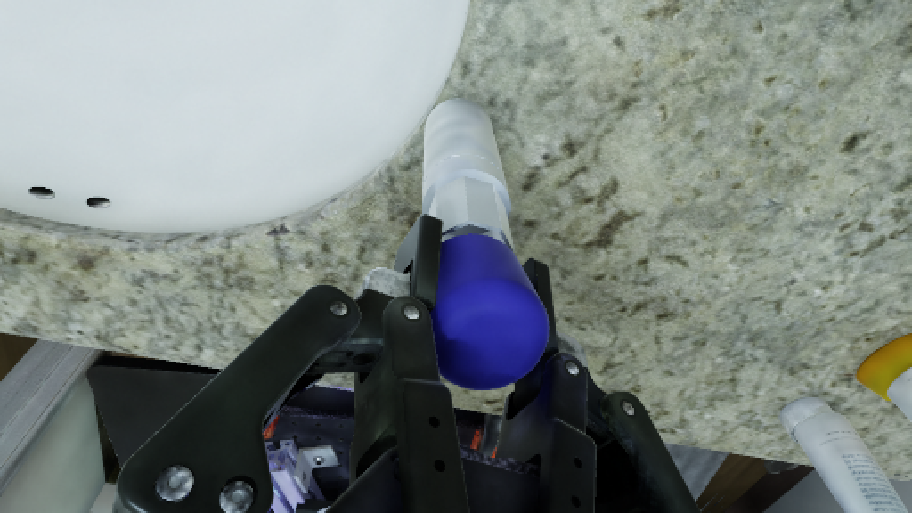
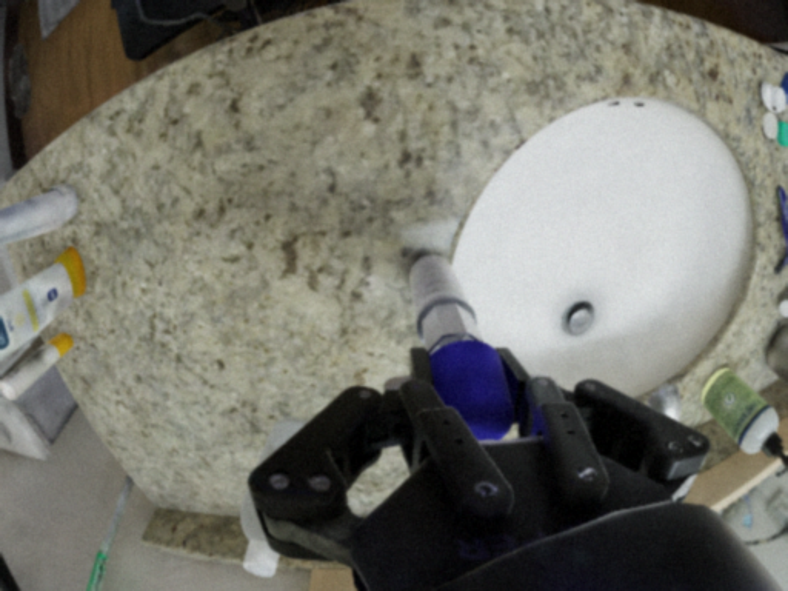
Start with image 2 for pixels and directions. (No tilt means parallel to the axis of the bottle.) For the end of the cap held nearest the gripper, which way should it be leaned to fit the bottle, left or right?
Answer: right
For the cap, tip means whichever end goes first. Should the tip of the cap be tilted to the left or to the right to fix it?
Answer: The tip should be tilted to the left.
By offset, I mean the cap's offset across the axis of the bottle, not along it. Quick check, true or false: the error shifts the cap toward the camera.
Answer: True
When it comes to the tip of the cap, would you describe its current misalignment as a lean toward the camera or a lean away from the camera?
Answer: Toward
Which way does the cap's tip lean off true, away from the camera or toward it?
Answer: Toward
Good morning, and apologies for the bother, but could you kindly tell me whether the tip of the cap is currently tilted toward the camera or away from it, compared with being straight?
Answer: Toward
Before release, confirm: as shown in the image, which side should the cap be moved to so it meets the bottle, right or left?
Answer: Left
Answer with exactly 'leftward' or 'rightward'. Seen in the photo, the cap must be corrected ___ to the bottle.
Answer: leftward
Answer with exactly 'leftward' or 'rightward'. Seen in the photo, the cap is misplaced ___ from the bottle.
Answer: rightward
